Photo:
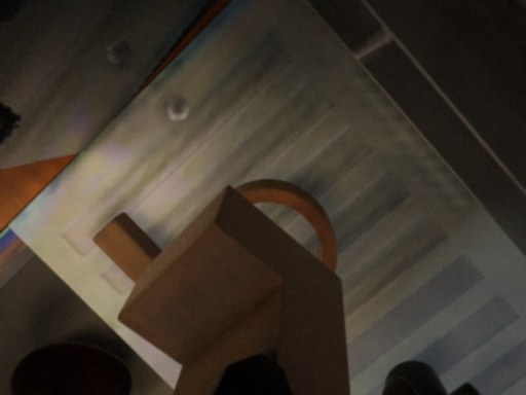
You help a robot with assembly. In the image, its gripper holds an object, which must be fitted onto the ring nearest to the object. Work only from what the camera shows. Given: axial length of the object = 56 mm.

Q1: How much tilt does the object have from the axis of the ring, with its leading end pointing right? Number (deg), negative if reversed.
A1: 0.1
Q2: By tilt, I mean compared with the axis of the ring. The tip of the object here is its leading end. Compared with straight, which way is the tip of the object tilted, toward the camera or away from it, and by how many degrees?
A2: Toward the camera, 15.3°
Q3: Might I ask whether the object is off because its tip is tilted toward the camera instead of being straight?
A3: Yes
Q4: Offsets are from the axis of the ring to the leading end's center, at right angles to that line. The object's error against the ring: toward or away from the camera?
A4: Toward
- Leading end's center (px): (240, 274)
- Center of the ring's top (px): (266, 256)
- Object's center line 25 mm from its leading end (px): (217, 370)
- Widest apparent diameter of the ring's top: 141 px
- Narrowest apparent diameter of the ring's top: 133 px
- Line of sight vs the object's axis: 36.9°
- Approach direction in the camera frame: [0.05, -0.20, 0.98]
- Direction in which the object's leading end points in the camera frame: [0.10, -0.45, 0.89]
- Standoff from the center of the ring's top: 38 mm
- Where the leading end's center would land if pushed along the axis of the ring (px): (253, 225)
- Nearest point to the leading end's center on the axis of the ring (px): (258, 317)
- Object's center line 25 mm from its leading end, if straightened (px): (223, 334)
